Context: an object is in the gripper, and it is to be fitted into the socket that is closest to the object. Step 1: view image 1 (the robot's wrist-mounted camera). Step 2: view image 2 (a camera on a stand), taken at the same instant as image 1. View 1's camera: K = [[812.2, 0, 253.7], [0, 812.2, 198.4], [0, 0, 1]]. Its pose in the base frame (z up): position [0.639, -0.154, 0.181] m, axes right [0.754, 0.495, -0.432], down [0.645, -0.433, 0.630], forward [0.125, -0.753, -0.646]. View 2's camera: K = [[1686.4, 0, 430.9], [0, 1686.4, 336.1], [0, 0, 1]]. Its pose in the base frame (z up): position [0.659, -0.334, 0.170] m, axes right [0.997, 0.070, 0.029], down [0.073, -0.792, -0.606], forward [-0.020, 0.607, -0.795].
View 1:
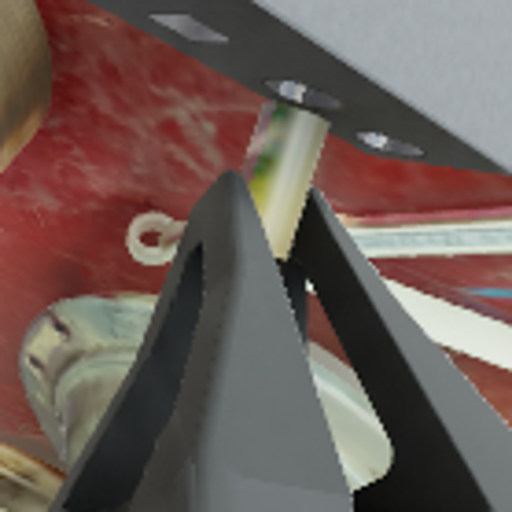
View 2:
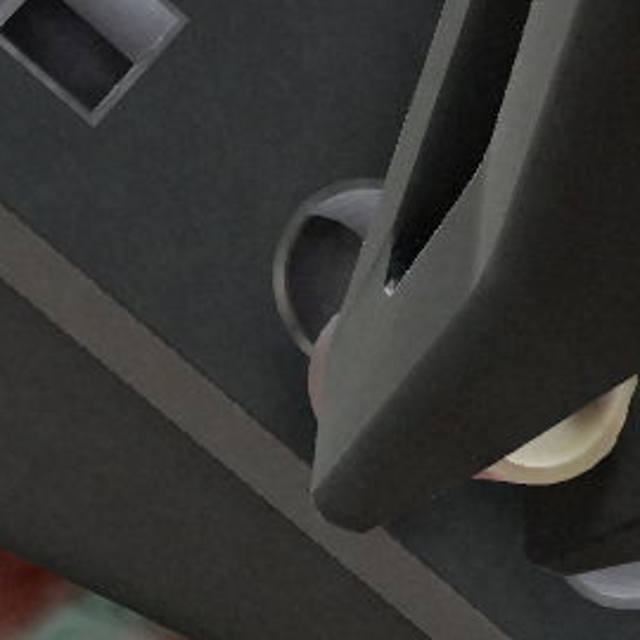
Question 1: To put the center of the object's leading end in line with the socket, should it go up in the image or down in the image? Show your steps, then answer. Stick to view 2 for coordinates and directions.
Leading end at (390, 380), socket at (371, 279)
Gap along the axis ≈ 2.2 mm
Pushed straight in, it lands at (380, 380)
Its miss has a component of 101.7 px down in the image
Scale that way ≈ 13.02 px/mm
Offset = 101.7 / 13.02 = 7.8 mm
=> Up
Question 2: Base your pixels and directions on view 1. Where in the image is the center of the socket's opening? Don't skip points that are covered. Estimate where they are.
(302, 94)
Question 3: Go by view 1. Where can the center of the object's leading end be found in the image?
(296, 113)
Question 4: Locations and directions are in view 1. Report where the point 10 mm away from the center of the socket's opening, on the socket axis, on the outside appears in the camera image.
(286, 146)
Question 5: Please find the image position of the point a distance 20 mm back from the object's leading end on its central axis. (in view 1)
(264, 213)
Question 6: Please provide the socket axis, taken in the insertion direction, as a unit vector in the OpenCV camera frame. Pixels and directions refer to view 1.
[0.30, -0.95, 0.08]
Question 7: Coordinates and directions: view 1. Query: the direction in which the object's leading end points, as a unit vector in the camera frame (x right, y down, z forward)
[0.30, -0.95, 0.06]
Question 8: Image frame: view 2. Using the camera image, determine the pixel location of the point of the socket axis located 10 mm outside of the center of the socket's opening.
(417, 267)
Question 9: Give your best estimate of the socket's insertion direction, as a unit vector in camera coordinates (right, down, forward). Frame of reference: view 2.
[-0.36, 0.05, 0.93]
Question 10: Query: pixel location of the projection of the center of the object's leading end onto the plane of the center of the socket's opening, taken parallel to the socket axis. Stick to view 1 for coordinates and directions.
(299, 102)
